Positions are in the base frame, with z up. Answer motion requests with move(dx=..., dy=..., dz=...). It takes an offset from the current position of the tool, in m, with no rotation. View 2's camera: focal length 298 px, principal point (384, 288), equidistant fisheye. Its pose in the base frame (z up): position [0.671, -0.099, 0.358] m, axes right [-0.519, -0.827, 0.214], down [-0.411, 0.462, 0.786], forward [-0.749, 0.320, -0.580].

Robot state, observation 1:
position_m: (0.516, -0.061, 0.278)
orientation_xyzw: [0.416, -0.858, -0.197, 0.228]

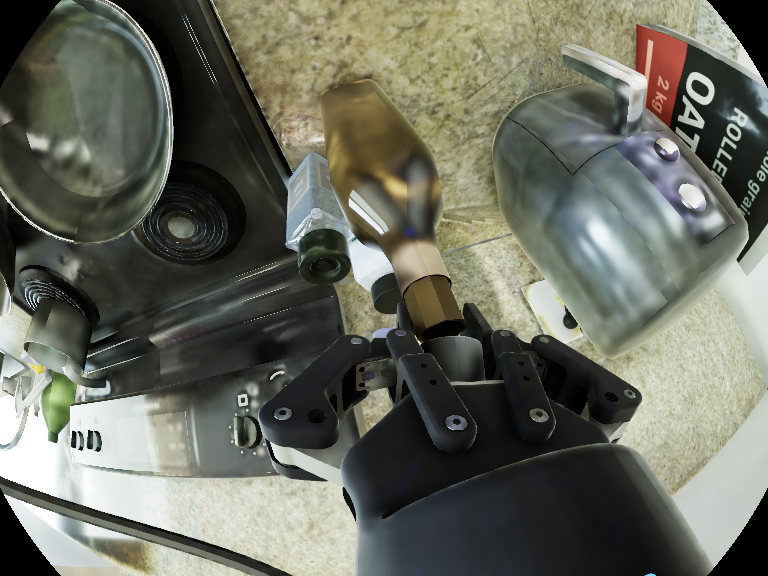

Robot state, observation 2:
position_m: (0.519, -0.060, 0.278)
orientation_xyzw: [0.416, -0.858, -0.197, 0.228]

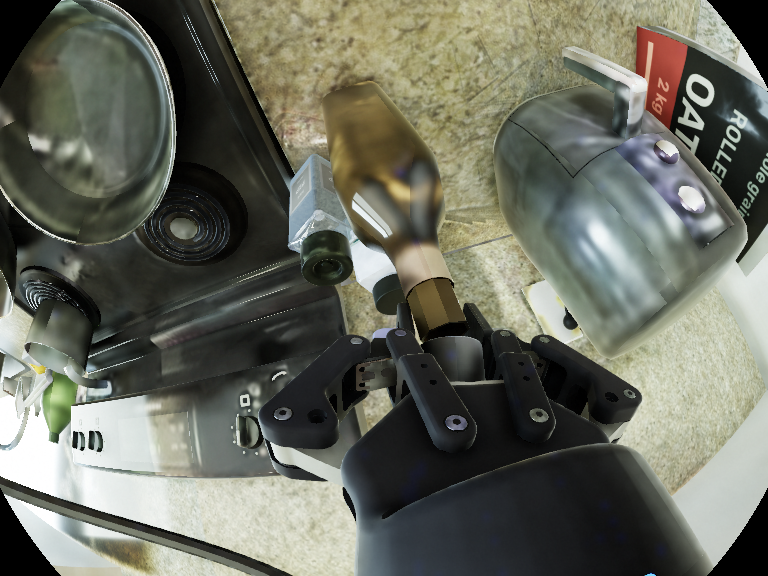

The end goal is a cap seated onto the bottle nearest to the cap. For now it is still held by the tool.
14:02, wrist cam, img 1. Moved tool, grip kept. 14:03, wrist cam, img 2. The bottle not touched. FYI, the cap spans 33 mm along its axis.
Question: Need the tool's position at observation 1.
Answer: (0.516, -0.061, 0.278)
